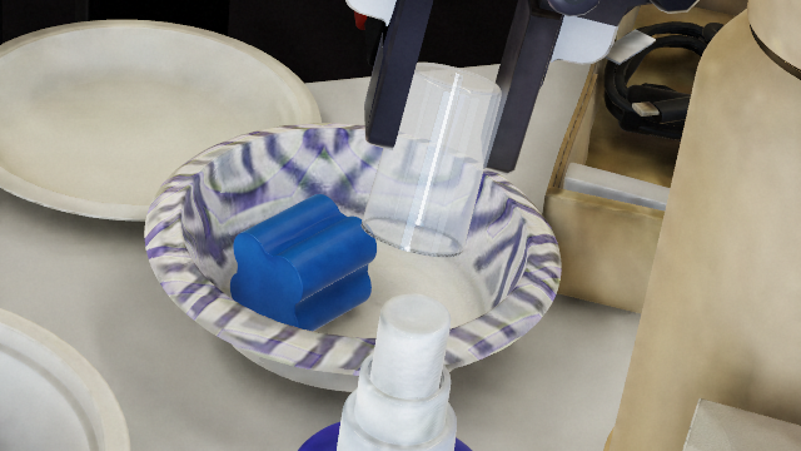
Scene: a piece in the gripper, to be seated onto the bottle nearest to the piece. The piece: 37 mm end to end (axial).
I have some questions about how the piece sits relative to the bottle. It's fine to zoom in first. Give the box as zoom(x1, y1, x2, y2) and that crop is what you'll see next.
zoom(140, 40, 520, 420)
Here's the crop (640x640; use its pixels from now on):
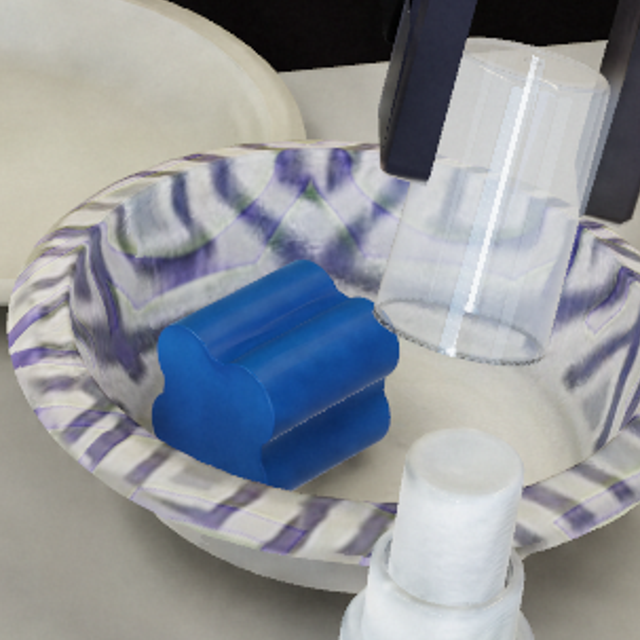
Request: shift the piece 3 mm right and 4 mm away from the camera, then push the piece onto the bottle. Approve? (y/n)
No. Swing the piece's upper end 7° left and 19° towards the camera, pivoting on its leading end. Then make that move, and push it straight on.
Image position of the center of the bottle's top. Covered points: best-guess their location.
(466, 460)
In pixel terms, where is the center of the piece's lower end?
(459, 332)
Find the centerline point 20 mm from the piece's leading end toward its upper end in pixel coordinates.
(498, 187)
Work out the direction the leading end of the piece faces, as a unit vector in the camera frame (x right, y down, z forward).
[-0.25, 0.93, 0.27]
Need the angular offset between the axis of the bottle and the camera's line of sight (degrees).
53
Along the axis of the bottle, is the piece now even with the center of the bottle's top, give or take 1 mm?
no
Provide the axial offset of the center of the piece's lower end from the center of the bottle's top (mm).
23
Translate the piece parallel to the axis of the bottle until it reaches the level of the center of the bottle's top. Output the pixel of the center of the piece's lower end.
(440, 473)
